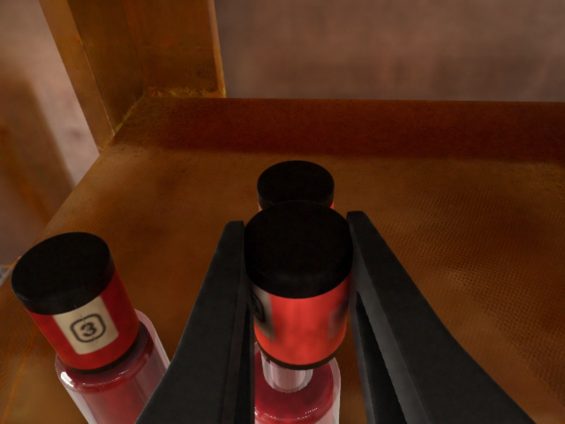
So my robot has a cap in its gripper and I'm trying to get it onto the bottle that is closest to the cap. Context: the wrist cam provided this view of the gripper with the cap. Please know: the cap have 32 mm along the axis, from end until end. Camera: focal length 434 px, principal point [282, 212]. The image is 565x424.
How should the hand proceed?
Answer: Shift the cap 3.4 mm left and 1.5 mm toward the camera. Then push it straight on.
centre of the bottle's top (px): [286, 344]
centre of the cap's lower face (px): [300, 328]
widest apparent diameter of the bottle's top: 54 px
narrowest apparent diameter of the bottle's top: 47 px
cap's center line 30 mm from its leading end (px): [297, 241]
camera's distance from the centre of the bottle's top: 11.1 cm
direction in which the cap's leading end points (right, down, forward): [0.05, 0.74, 0.67]
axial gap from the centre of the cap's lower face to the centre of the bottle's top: 4.3 mm
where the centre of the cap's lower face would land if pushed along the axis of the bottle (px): [300, 338]
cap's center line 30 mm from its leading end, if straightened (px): [298, 239]
